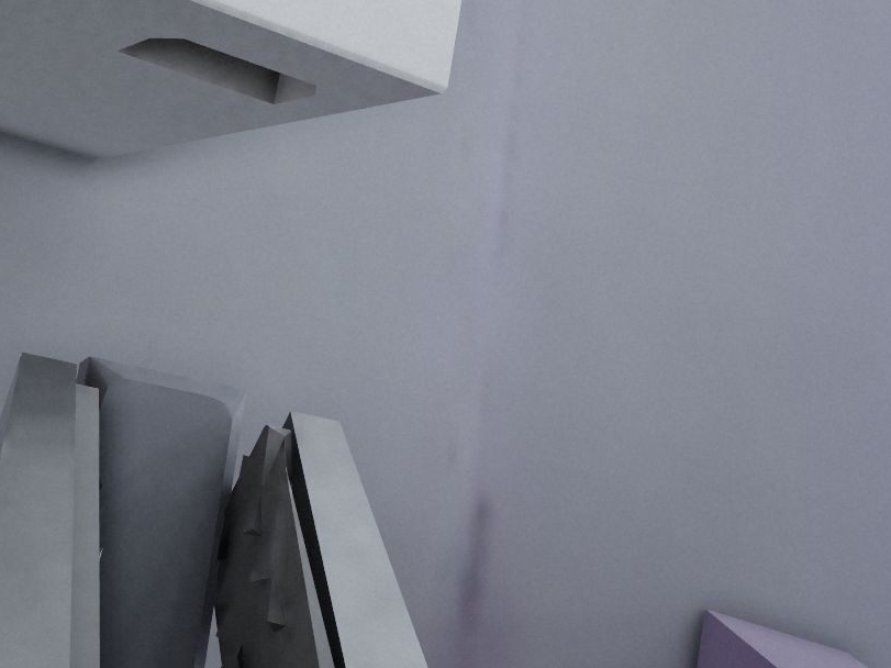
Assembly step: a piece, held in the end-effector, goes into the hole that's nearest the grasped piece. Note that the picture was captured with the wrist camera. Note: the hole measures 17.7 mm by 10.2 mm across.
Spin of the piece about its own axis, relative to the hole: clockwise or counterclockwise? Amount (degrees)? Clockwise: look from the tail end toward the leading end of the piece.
counterclockwise, 14.3 deg

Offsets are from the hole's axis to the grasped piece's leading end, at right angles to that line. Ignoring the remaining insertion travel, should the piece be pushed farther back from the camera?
Yes.

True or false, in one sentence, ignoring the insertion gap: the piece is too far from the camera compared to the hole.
False, it is not too far from the camera.

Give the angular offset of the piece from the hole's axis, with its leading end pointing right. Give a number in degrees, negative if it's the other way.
-1.4

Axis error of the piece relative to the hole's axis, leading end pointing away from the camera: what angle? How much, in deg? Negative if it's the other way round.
+8.1

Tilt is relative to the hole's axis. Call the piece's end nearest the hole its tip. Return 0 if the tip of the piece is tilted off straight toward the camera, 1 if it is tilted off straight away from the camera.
1

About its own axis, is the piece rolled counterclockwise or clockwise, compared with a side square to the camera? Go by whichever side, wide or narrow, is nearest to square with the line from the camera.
clockwise

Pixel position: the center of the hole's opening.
(223, 71)

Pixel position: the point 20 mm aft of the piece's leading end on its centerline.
(121, 621)

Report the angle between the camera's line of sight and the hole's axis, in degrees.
74.7 deg

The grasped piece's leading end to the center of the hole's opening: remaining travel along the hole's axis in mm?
28.2 mm

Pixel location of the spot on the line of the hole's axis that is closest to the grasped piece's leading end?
(162, 374)

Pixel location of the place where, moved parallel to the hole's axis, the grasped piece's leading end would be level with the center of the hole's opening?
(227, 66)
